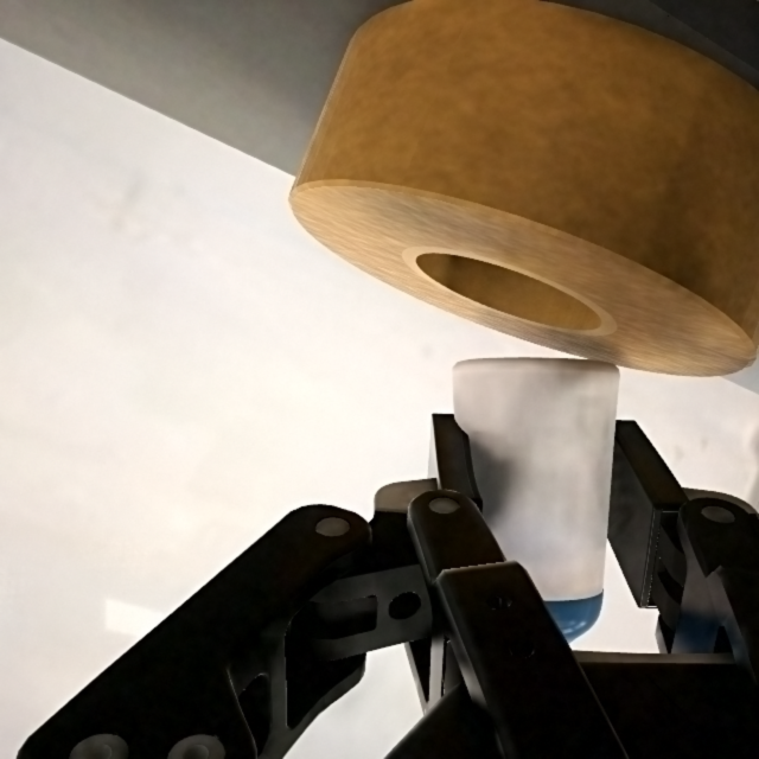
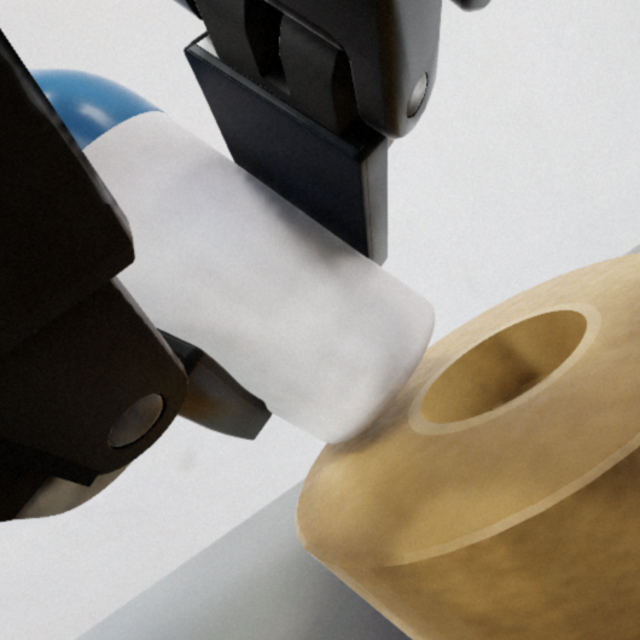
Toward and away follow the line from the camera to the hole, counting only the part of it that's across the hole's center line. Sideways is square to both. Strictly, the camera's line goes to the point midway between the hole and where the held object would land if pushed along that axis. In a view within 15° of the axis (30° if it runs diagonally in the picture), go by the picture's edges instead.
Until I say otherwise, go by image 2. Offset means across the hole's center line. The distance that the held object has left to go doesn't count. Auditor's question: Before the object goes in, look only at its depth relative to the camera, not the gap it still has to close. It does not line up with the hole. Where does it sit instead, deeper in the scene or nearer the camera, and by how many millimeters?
Deeper in the scene, 14.9 mm
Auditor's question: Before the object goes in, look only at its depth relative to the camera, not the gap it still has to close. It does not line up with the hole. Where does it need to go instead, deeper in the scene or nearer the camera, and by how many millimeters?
Nearer the camera, 14.9 mm
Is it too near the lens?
No
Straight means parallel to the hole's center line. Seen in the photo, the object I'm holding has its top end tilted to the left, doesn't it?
Yes
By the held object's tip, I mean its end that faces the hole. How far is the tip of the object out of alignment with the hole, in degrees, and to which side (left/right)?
19 degrees, right
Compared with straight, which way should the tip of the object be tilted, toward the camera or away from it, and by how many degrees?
Toward the camera, 7°
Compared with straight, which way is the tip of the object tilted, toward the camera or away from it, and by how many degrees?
Away from the camera, 7°
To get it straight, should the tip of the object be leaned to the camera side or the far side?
Lean it 7° to the camera side.
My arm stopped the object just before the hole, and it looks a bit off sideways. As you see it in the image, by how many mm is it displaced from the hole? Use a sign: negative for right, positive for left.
+20.0 mm
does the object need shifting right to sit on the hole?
yes
